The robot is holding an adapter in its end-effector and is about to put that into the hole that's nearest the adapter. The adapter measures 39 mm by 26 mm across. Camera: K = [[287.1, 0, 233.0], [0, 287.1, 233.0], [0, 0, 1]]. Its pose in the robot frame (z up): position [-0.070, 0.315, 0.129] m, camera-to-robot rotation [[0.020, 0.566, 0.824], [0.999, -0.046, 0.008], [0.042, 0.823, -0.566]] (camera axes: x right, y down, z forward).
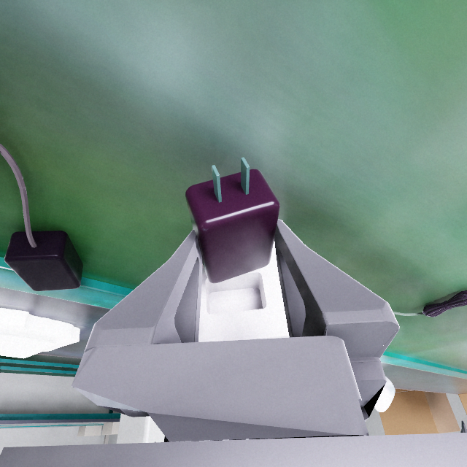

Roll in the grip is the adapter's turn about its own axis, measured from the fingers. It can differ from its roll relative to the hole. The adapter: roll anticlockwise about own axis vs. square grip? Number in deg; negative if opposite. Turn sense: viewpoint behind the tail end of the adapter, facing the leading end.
18

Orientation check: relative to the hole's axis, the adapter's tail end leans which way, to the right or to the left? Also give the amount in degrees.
1° right
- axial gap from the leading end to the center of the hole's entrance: 27.4 mm
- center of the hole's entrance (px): [235, 292]
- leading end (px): [233, 258]

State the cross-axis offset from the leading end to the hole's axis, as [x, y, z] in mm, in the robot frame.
[0.0, -0.3, 10.5]
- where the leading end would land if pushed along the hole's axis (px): [235, 278]
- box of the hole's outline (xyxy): [205, 271, 267, 314]

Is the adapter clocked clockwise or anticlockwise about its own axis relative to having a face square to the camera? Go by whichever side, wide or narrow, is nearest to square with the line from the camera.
anticlockwise

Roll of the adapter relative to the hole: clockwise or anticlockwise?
anticlockwise

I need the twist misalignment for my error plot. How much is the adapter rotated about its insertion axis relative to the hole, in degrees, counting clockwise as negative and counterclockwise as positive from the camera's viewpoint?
14°

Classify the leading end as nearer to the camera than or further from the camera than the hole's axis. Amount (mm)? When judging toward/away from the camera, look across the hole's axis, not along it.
10.5 mm further

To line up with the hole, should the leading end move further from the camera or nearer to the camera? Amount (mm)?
10.5 mm nearer
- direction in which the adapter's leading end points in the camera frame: [0.02, 0.56, 0.83]

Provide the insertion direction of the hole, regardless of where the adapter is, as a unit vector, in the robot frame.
[1.00, 0.01, 0.00]
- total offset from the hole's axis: 10.5 mm
